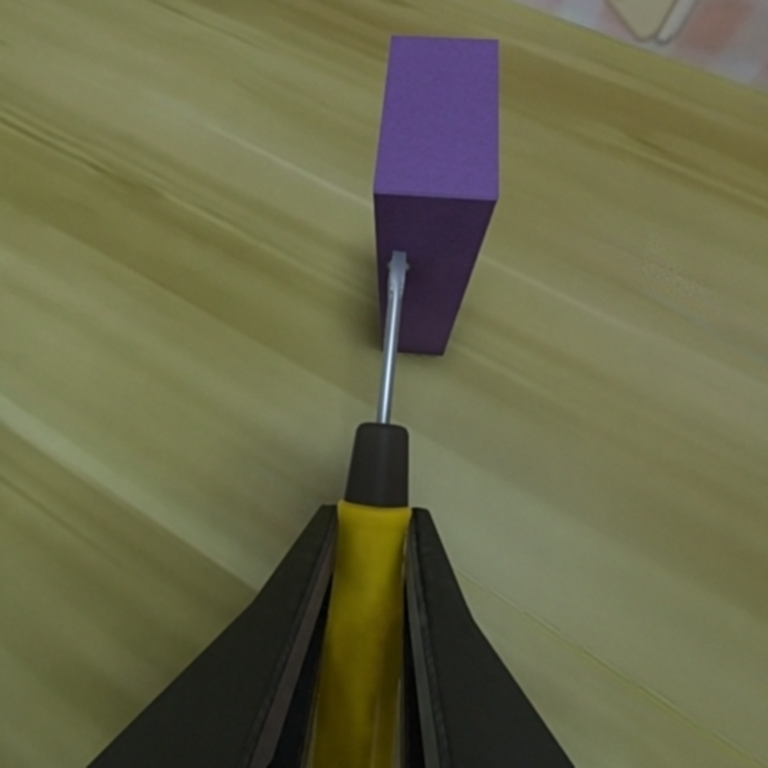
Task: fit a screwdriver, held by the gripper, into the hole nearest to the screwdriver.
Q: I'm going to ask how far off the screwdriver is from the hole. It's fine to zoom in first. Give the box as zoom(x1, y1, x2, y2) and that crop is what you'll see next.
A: zoom(290, 230, 470, 410)
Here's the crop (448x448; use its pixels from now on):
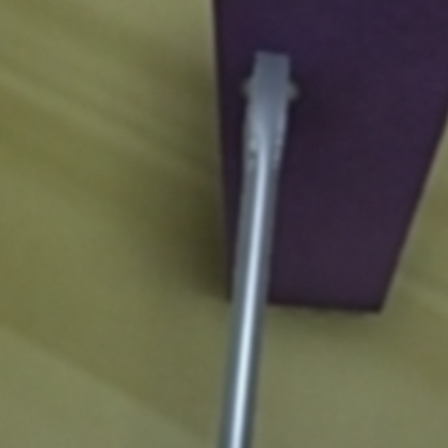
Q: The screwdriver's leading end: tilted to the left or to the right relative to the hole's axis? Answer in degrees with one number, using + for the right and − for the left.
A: 0
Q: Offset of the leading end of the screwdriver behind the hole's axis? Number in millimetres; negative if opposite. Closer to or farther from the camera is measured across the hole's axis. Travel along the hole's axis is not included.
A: -7.2
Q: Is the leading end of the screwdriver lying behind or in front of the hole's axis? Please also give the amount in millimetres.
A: in front, 7.2 mm
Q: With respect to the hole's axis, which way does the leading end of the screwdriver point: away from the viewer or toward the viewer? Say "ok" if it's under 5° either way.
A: toward
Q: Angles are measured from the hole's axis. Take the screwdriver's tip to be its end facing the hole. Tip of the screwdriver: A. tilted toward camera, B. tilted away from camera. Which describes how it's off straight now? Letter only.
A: A
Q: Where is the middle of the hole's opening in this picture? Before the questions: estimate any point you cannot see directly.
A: (269, 89)
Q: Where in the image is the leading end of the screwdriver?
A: (272, 55)
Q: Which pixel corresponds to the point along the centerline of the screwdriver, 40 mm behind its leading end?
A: (236, 428)
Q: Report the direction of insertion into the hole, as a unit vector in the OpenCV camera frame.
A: [0.09, -0.95, 0.30]
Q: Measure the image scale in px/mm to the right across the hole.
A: 8.8
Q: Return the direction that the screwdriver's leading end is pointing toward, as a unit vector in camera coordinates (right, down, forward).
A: [0.10, -0.98, 0.16]
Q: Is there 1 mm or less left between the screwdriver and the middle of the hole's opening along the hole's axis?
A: yes
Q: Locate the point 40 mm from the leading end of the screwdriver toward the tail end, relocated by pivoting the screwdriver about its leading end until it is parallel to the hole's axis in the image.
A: (240, 417)
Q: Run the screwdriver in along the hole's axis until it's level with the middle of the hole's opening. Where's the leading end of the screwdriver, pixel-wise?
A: (273, 50)
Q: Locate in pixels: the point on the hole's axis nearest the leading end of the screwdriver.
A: (268, 94)
